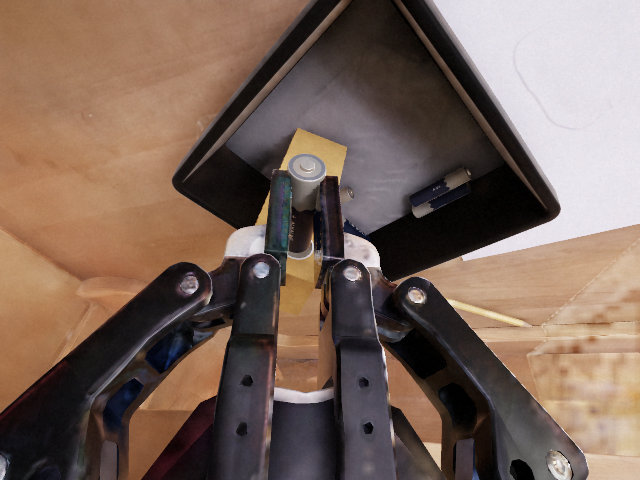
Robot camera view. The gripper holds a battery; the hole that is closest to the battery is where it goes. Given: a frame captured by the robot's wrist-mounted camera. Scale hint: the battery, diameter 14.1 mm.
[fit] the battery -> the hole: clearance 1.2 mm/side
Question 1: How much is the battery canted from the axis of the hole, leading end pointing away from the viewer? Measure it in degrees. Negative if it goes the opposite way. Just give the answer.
7
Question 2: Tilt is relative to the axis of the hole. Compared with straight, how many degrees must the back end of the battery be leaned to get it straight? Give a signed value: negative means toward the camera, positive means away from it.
+7°
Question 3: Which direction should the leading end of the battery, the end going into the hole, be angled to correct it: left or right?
left
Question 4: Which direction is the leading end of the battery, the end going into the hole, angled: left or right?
right
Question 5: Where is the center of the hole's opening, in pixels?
(296, 244)
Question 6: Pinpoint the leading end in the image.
(296, 240)
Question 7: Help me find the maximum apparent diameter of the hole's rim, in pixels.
34
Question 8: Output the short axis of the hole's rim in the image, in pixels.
26
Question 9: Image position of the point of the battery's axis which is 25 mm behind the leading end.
(301, 208)
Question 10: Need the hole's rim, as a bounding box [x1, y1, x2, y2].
[279, 230, 312, 258]
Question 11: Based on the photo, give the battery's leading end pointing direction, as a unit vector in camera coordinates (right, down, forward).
[-0.14, 0.54, 0.83]
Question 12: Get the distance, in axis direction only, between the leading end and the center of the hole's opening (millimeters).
2.4
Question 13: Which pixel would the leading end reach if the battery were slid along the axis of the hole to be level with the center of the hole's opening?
(295, 243)
